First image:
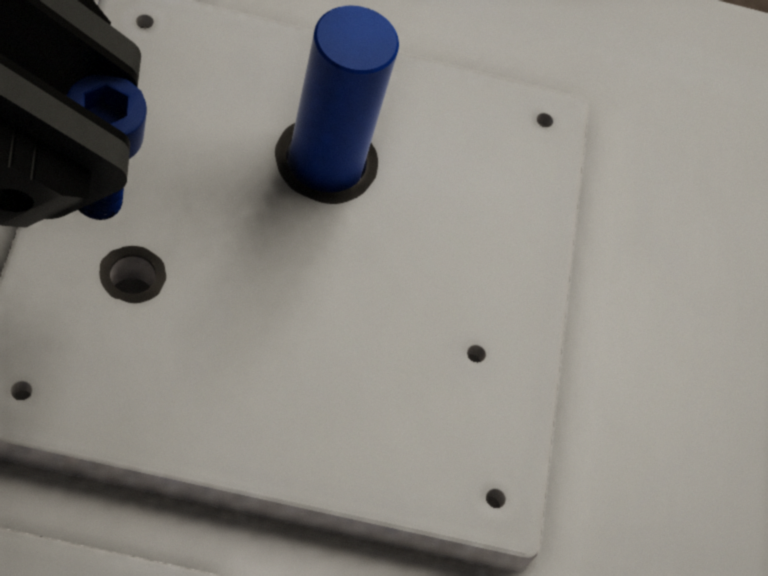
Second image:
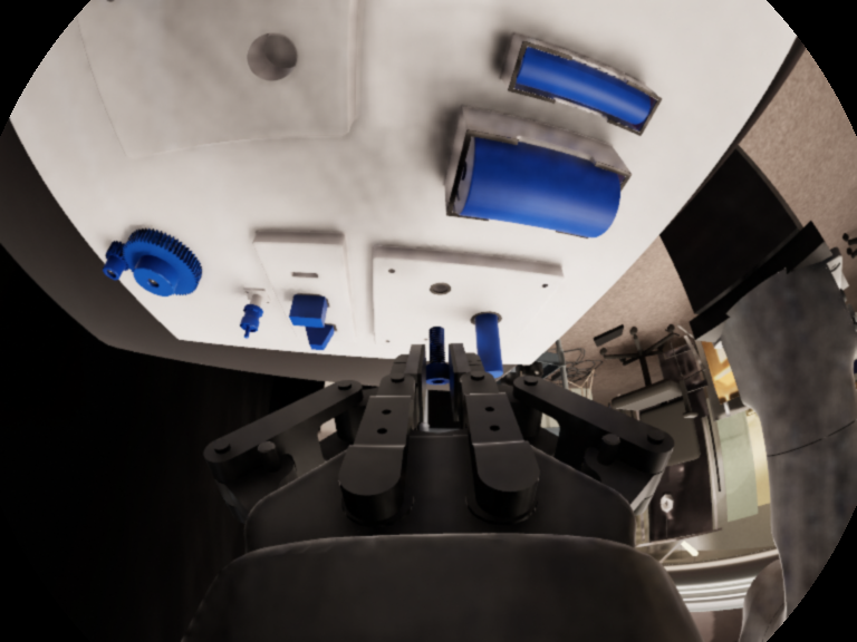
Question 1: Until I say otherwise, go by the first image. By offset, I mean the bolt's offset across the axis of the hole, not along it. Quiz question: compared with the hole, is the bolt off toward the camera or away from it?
Toward it
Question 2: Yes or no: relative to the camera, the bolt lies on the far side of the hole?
No
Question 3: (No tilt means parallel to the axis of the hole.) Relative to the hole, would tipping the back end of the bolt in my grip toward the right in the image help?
No
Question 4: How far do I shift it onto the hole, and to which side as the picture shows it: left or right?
6 mm to the right
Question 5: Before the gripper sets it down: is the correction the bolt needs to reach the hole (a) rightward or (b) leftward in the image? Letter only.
a
